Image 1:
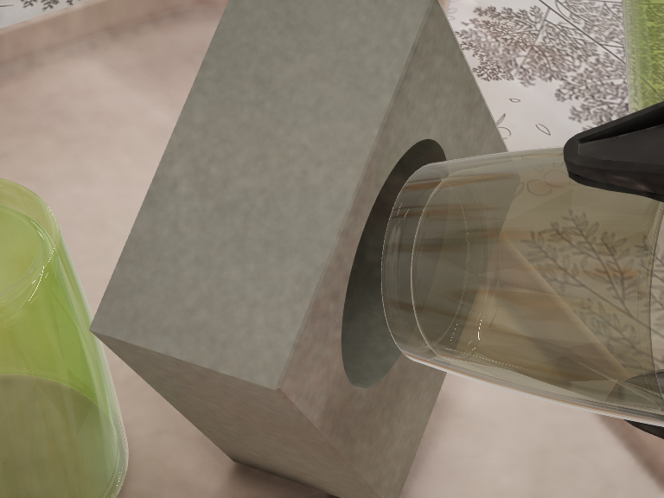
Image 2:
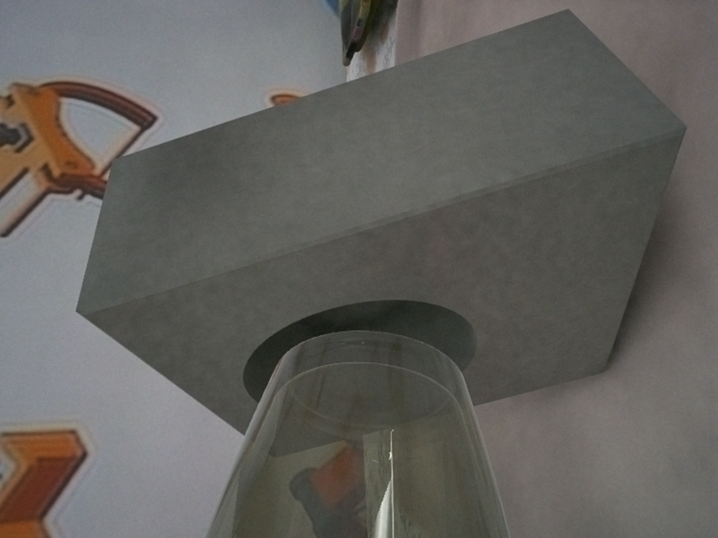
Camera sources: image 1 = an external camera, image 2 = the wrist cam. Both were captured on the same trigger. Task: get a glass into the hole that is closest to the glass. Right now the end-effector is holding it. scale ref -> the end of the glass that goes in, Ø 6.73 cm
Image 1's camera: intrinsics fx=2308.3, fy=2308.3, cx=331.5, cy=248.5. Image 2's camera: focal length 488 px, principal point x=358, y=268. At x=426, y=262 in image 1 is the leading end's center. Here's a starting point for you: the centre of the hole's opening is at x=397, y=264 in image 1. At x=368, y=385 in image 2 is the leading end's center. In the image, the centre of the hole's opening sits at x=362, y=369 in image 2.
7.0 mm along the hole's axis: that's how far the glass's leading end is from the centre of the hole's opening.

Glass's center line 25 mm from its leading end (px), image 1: x=509, y=269

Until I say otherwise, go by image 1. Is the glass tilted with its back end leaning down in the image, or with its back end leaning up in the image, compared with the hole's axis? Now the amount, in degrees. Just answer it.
Up, 11°

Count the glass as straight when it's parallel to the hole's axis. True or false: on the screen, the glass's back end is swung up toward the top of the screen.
True
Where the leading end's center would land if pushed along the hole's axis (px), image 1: x=402, y=255

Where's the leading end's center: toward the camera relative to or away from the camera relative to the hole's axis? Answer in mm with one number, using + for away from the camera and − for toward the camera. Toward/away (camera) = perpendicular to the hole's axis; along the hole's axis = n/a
2.2
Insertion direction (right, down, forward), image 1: [-0.90, -0.27, 0.34]
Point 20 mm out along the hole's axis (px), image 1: x=465, y=284

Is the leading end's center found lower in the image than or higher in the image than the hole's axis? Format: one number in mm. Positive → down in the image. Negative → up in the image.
-2.7

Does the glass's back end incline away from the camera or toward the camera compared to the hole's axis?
Toward
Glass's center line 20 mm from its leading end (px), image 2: x=364, y=453
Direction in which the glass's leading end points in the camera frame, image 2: [0.07, -0.72, 0.69]
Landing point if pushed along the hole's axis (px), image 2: x=364, y=363

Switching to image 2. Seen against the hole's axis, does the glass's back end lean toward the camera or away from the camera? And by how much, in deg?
Toward, 6°

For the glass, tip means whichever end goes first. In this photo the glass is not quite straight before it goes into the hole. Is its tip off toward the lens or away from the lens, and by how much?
Away from the lens, 6°
